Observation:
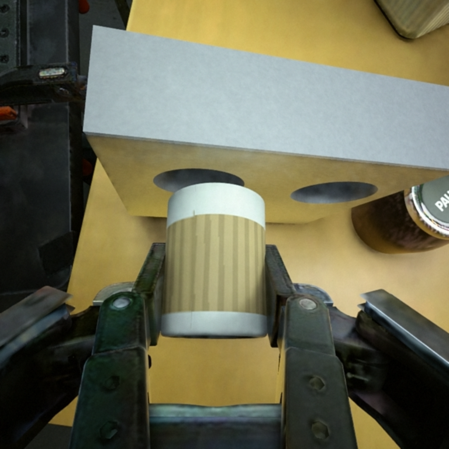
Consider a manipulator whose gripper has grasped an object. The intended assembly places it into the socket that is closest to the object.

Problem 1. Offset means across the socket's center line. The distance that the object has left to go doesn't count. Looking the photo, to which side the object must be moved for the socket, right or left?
Left
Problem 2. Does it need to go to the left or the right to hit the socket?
left
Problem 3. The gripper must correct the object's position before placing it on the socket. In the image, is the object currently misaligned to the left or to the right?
To the right
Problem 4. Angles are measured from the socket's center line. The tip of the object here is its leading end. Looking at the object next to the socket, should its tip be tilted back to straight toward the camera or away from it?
Its tip should be tilted back toward the camera.
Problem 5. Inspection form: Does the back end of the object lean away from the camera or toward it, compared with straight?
The back end leans 14° toward the camera.
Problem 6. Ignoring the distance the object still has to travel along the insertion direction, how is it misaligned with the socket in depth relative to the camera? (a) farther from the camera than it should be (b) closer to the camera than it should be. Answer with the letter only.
b
